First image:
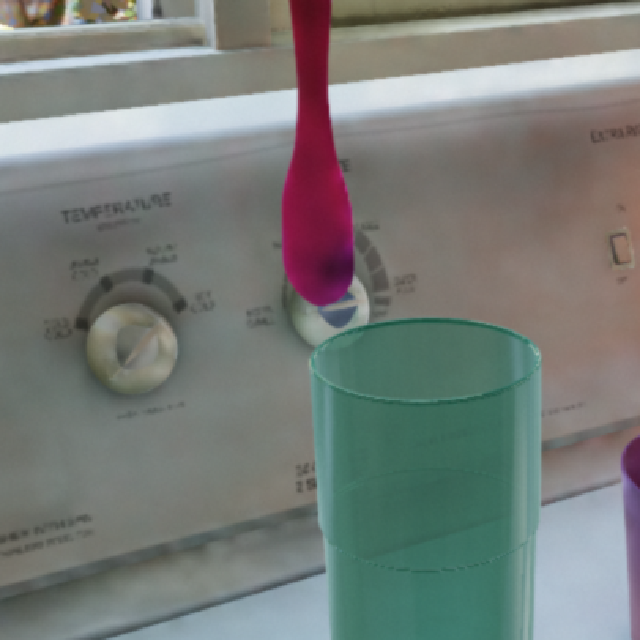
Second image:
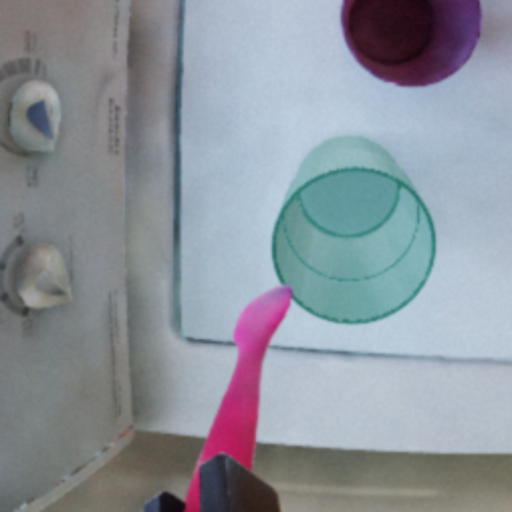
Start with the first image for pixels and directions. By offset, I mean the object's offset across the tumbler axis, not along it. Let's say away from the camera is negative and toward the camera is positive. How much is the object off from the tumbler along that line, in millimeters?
-24.5 mm
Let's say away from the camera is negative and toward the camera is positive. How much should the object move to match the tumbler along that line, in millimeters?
+24.5 mm
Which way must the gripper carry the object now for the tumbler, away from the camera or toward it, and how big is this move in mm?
Toward the camera, 24.5 mm.
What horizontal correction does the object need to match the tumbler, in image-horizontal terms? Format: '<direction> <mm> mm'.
right 35.5 mm
